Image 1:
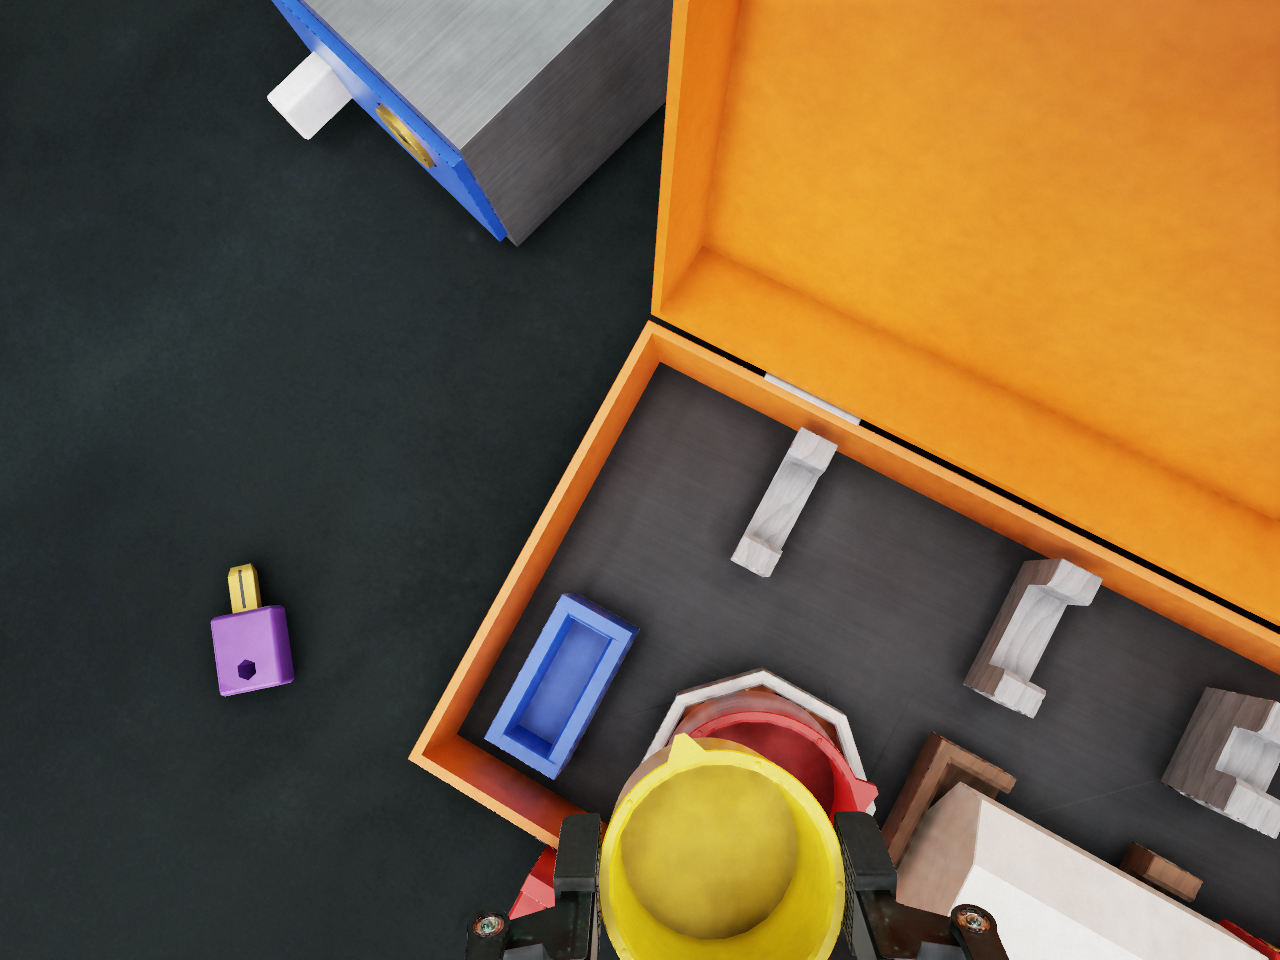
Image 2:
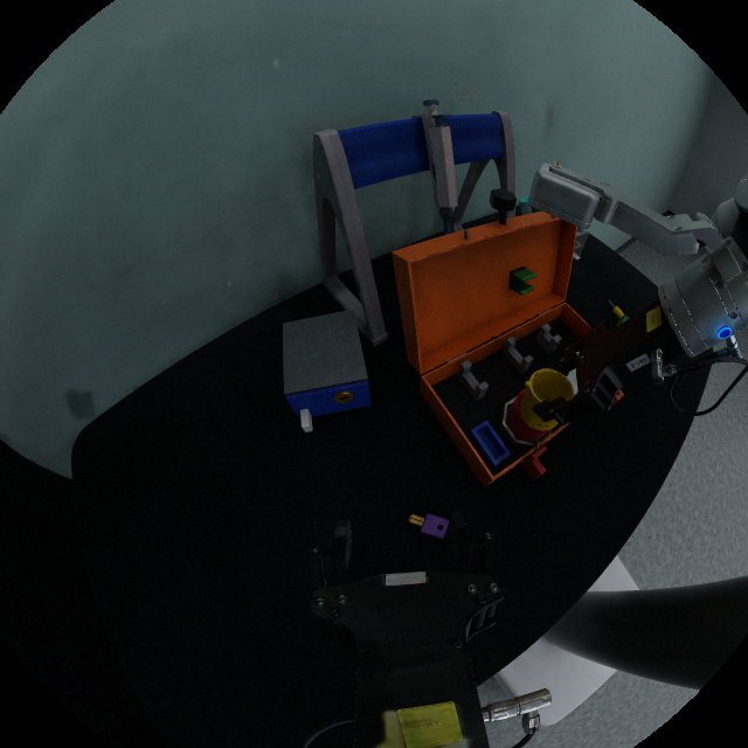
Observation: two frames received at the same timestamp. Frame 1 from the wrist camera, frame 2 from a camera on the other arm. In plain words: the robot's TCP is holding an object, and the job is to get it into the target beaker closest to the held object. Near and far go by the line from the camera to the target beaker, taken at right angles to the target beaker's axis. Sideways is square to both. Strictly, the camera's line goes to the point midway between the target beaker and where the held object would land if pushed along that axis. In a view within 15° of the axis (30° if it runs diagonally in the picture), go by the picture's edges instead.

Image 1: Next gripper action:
Swing the object's rear end 4.6° left and 7.0° away from the camera, pivoting on its leading end. Move the object 13 mm right. Then slide it straight in.
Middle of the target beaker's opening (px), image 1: [757, 821]
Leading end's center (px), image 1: [707, 840]
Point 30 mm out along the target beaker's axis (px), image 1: [763, 860]
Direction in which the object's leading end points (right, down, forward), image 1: [0.02, 0.25, 0.97]
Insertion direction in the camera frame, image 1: [0.09, 0.12, 0.99]
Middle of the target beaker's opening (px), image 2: [537, 408]
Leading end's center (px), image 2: [539, 411]
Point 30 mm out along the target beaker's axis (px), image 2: [548, 395]
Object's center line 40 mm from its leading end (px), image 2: [551, 389]
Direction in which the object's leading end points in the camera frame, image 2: [0.12, 0.64, 0.76]
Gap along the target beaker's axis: 15 mm
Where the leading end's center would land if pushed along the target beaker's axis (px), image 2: [534, 417]
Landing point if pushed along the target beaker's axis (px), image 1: [708, 822]
